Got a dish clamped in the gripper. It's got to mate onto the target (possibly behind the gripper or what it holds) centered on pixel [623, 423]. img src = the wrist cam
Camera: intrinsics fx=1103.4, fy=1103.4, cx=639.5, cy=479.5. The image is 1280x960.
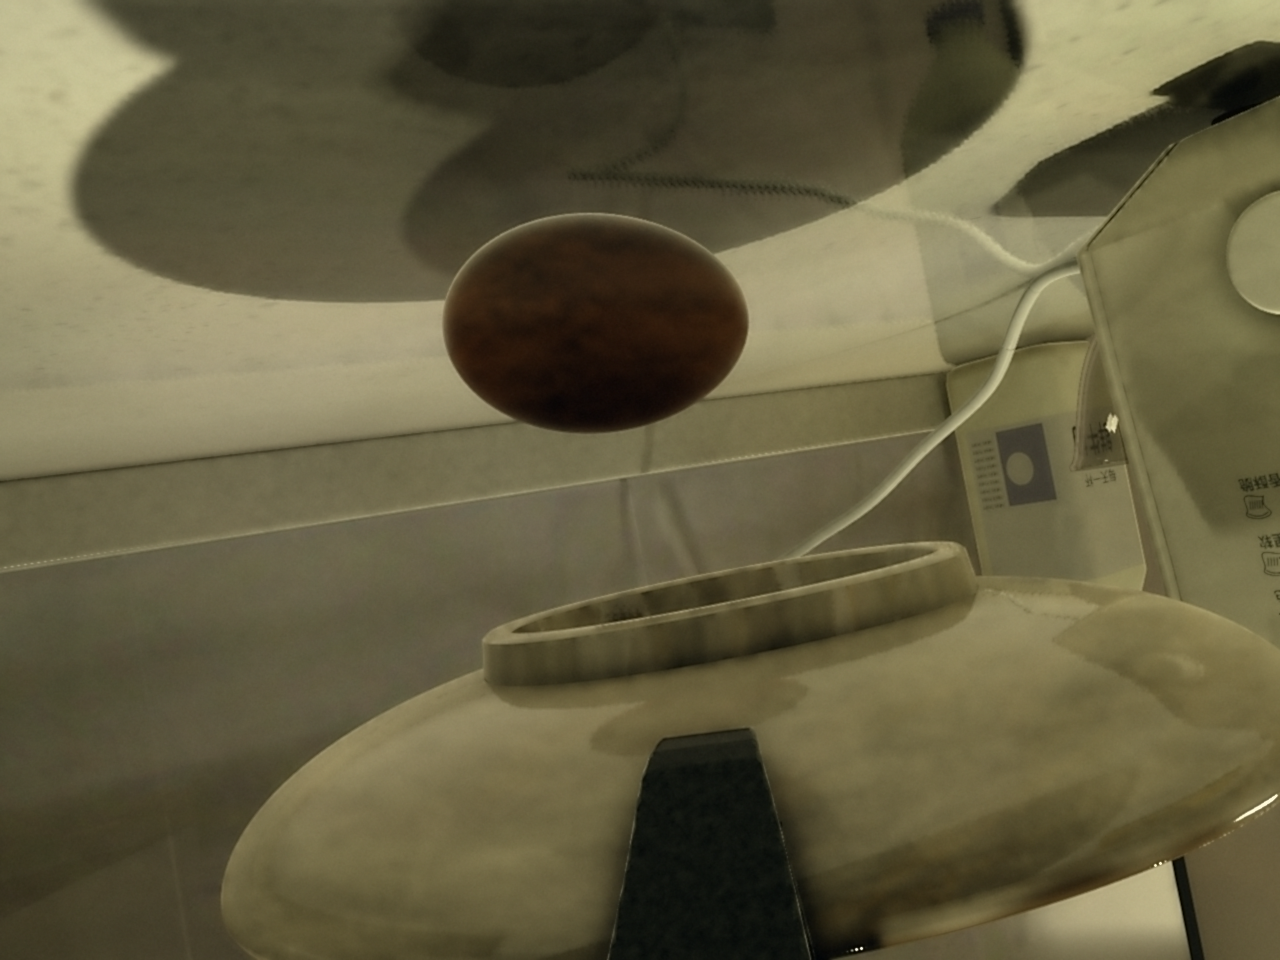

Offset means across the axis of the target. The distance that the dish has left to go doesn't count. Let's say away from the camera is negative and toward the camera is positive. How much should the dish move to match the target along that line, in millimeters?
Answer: -13.2 mm
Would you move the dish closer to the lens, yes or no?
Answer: No
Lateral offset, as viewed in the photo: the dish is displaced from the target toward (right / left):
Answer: Right
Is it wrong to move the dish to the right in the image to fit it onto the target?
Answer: Yes
